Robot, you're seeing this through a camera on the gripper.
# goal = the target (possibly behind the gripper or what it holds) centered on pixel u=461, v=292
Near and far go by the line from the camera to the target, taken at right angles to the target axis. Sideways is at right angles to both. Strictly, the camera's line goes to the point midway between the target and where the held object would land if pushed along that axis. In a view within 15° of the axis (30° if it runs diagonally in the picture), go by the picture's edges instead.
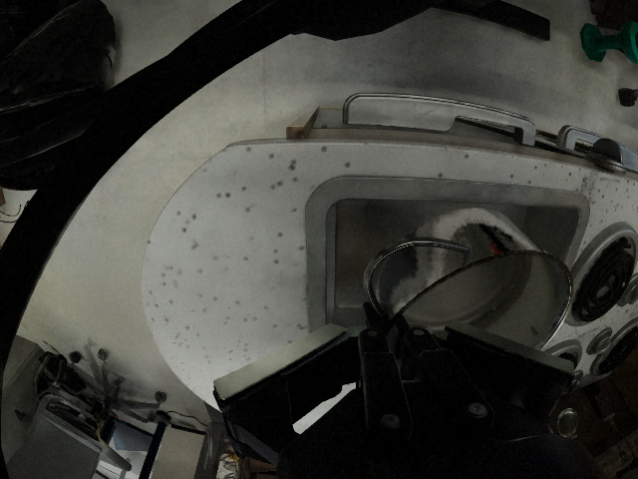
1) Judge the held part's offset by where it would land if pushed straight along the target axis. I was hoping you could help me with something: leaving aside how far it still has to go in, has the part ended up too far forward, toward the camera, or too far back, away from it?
forward
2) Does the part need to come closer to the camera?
No.
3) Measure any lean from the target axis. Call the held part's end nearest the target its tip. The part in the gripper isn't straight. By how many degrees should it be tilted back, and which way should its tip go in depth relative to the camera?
3°, tip away from the camera
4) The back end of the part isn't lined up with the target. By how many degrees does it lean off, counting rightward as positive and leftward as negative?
-4°
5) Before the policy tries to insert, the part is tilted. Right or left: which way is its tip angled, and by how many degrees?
Right, 4 degrees
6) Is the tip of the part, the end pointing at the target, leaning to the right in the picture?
Yes
